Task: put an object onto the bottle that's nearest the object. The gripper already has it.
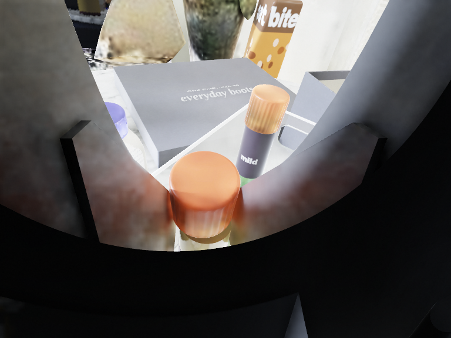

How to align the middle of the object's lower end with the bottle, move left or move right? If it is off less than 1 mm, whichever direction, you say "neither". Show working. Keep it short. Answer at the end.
Lower end at (202, 208), bottle at (206, 220)
Gap along the axis ≈ 3.8 mm
Pushed straight on, it lands at (201, 214)
Its miss has a component of 5.2 px left
Scale that way ≈ 2.54 px/mm
Offset = 5.2 / 2.54 = 2.0 mm
=> right
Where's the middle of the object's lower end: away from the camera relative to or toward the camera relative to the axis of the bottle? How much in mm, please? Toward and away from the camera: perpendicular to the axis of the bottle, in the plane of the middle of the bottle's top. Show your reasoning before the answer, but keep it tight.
Lower end at (202, 208), bottle at (206, 220)
Gap along the axis ≈ 3.8 mm
Pushed straight on, it lands at (201, 214)
Its miss has a component of 5.0 px away from the camera
Scale that way ≈ 2.09 px/mm
Offset = 5.0 / 2.09 = 2.4 mm
=> away, 2.4 mm
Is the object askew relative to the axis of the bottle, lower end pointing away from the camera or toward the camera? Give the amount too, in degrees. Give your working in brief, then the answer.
Lower end at (202, 208)
20 mm back along its center line: (205, 180)
If it were straight, that would be at (207, 172)
The difference has a component of 7.5 px toward the camera
At about 2.14 px/mm, that's 7.5 / 2.14 = 3.5 mm
Its top leans asin(3.5 / 20) = 10° that way, so its lower end points away from the camera
=> away, 10 degrees
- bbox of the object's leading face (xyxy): [171, 183, 232, 238]
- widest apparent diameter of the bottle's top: 52 px
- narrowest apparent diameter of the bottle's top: 43 px
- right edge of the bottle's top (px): (232, 223)
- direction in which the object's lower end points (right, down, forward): [-0.11, 0.59, 0.80]
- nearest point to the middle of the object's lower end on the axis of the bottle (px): (207, 214)
